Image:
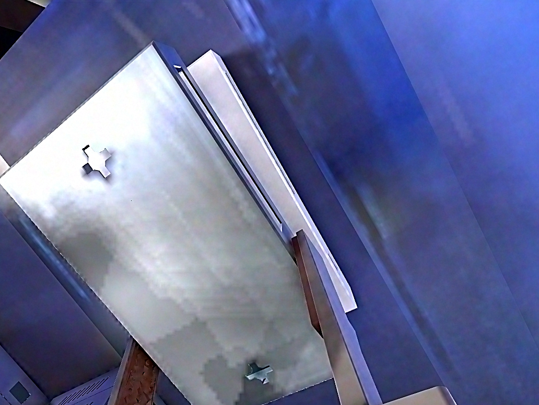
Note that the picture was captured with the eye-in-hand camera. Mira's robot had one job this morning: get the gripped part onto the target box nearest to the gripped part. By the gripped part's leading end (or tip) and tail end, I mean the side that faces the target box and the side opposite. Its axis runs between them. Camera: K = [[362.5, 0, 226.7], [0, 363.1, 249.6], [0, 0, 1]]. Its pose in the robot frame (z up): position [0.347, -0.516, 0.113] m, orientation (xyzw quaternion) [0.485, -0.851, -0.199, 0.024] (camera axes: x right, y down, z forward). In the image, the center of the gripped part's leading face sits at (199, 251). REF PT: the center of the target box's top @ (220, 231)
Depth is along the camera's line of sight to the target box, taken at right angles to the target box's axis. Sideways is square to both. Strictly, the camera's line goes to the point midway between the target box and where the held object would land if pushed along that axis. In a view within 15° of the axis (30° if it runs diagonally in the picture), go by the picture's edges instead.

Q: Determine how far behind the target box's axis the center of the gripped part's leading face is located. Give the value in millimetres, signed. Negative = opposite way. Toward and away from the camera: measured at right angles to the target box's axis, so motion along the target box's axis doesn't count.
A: 6

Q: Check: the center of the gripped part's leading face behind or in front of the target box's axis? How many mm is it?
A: 6 mm behind

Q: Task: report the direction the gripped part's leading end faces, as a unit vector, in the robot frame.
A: [0.04, -0.01, -1.00]

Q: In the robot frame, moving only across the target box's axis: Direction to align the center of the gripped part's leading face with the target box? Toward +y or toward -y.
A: -y

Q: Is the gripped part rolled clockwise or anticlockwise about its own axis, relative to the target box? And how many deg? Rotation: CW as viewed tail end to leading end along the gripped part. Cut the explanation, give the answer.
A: 1.8° anticlockwise

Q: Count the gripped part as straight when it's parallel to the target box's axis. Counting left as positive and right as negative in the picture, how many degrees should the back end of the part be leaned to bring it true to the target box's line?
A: 1.8°

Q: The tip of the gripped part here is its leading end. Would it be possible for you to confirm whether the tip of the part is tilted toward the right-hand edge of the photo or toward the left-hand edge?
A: It is tilted toward the left-hand edge.

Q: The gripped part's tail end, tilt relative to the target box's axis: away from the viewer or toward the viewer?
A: away

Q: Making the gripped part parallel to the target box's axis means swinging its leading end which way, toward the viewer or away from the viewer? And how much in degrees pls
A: 1.8° away

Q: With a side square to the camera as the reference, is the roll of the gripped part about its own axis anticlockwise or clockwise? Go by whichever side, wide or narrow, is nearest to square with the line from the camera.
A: clockwise
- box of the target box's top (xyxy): [77, 48, 358, 363]
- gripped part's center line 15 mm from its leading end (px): (193, 264)
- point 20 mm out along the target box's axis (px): (214, 242)
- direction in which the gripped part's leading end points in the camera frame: [0.14, -0.40, 0.90]
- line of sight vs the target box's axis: 20.9°
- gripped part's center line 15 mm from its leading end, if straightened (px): (193, 263)
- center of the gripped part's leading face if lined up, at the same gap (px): (212, 247)
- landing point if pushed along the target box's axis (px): (209, 235)
